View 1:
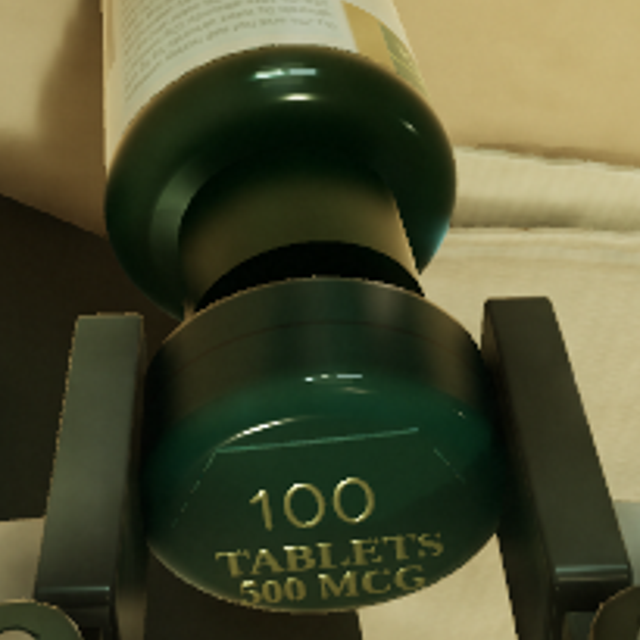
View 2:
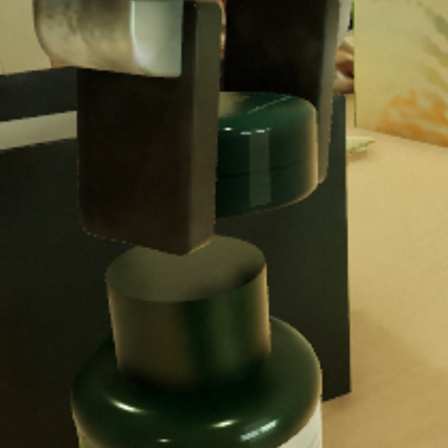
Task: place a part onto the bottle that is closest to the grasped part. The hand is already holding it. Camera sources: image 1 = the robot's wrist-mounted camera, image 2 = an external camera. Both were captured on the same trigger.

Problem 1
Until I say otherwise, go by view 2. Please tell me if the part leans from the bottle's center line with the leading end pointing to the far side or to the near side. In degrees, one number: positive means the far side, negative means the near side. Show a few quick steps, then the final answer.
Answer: If it were straight, the part would be seen about 71° from end-on
It's seen about 76° from end-on
Its rear end leans 76 - 71 = 5° to the far side, so its leading end points to the near side
Answer: -5
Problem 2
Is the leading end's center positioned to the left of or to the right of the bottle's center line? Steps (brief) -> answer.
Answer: Leading end at (210, 190), bottle at (185, 265)
Gap along the axis ≈ 15.4 mm
Pushed straight on, it lands at (216, 266)
Its miss has a component of 30.6 px right
Scale that way ≈ 5.23 px/mm
Offset = 30.6 / 5.23 = 5.9 mm
Answer: Right
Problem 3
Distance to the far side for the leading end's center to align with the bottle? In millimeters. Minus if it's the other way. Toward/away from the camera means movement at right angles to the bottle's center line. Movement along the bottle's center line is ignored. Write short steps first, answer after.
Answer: View 2: leading end at (210, 190), bottle at (185, 265)
View 1: leading end at (314, 396), bottle at (308, 332)
Let g be the gap along the axis, d the offset away from view 2's camera, and s the offset to the right in view 2
s ≈ 5.9 mm
In view 2 it looks 13.2 mm out along the axis: 0.91 g + 0.41 d - 0.01 s = 13.2
In view 1 it looks -0.8 mm across the axis (right is positive): -0.89 d - 0.45 s = -0.8
Solving: g = 15.5 mm, d = -2.1 mm
Answer: 2.1
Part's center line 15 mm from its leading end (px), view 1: (325, 511)
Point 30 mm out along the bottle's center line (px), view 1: (349, 538)
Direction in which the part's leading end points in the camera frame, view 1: [-0.04, -0.58, 0.81]
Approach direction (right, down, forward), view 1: [-0.12, -0.55, 0.83]
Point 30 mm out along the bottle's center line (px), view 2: (170, 112)
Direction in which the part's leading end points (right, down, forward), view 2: [0.05, 0.96, 0.27]
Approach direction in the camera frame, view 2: [0.06, 0.93, 0.35]
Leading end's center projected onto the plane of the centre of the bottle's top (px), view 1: (295, 299)
